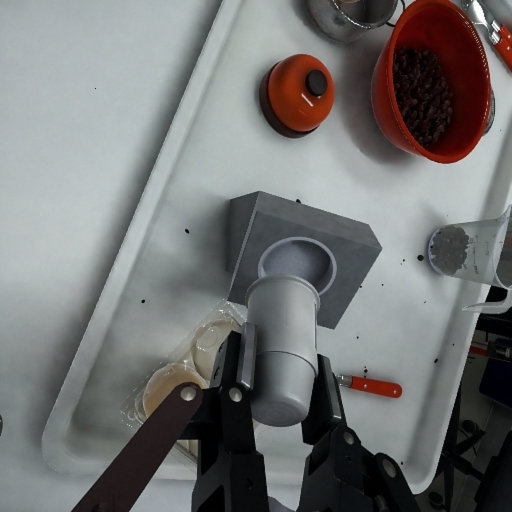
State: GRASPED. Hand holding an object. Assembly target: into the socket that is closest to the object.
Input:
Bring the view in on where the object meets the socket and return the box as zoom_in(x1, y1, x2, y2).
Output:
zoom_in(190, 180, 470, 460)
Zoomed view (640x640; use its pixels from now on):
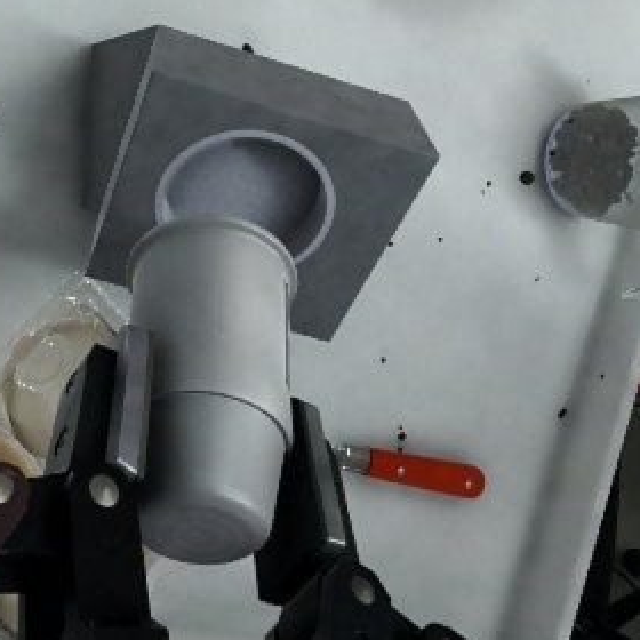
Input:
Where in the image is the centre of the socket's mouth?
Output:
[244, 209]
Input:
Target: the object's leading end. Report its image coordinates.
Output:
[210, 276]
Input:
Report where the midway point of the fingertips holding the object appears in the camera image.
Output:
[206, 382]
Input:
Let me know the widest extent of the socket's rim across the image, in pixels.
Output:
164 px
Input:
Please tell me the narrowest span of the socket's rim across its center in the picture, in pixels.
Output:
135 px
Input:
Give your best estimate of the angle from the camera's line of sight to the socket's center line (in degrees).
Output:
34°
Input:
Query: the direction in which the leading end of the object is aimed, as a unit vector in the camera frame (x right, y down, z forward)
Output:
[0.11, -0.59, 0.80]
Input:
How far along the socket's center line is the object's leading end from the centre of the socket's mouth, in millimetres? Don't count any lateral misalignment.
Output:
33 mm
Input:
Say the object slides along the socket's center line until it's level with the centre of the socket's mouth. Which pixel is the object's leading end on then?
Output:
[209, 209]
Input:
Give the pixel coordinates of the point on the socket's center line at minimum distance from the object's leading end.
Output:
[250, 276]
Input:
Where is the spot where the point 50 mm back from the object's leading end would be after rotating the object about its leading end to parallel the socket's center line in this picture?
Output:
[213, 426]
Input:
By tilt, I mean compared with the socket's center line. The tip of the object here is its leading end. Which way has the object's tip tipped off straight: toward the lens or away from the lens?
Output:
Toward the lens, by 5°.
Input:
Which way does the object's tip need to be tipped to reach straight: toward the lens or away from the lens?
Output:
Away from the lens, by 5°.
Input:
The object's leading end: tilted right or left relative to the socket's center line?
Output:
Right
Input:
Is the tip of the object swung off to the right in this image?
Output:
Yes.
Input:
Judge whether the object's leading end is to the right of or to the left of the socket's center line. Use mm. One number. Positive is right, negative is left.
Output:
-11
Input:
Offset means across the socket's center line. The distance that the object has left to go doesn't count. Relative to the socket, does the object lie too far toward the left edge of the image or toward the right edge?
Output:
It lies too far toward the left edge.
